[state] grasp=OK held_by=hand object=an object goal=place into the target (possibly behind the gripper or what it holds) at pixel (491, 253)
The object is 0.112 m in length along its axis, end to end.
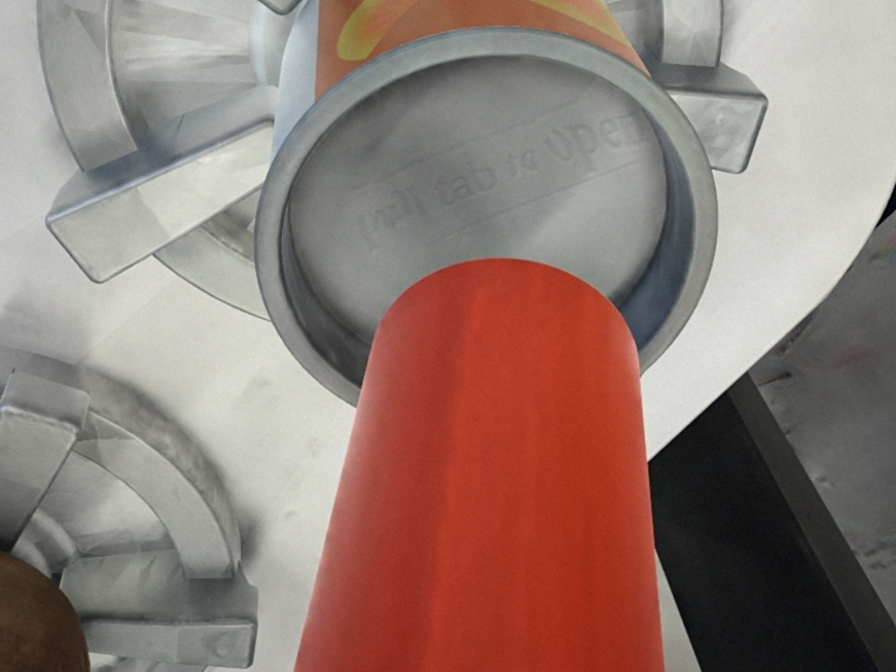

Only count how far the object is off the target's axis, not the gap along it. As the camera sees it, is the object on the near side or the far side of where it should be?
the far side

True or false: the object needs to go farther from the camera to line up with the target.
False

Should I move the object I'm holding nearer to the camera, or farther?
I should move it nearer.

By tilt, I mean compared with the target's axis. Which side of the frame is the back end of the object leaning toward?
Left

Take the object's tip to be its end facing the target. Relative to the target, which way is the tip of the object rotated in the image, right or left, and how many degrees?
Right, 12 degrees

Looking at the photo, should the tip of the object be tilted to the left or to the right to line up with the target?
To the left.

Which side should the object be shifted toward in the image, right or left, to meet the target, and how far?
Right, 2 mm

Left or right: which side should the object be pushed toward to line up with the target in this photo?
right

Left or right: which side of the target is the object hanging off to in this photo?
left
